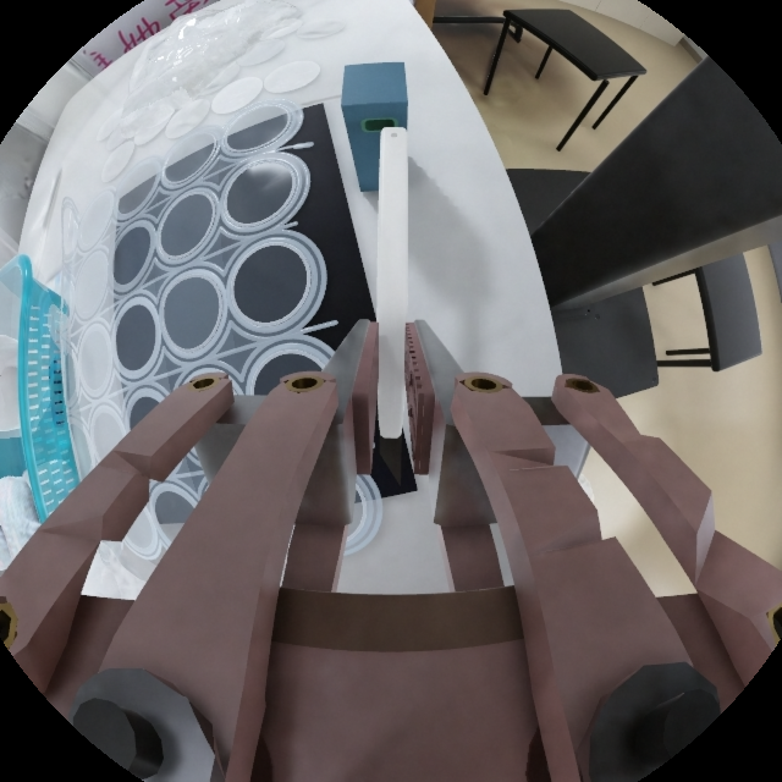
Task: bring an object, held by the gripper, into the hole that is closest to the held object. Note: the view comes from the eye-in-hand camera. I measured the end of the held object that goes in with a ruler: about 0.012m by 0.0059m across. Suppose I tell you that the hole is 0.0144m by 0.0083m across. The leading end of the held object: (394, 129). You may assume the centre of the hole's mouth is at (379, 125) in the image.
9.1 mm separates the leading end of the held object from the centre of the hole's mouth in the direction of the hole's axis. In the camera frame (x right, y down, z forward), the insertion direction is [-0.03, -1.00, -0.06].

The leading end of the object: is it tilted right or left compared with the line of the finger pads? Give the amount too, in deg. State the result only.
right, 0.3 degrees
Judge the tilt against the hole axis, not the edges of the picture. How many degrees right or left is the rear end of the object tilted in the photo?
2.0° left.
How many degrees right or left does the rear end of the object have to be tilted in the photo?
2.0° right.
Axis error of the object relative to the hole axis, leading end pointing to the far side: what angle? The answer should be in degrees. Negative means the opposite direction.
+1.4
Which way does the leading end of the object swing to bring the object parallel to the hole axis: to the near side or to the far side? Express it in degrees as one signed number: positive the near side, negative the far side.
+1.4
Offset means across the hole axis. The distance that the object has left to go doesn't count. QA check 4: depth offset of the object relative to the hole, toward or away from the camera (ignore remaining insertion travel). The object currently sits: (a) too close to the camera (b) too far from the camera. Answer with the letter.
a
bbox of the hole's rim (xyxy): [364, 119, 394, 130]
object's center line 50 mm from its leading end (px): (393, 214)
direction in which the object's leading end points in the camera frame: [0.01, -1.00, -0.03]
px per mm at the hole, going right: 2.1
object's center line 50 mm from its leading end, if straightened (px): (397, 216)
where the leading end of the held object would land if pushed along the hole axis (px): (393, 116)
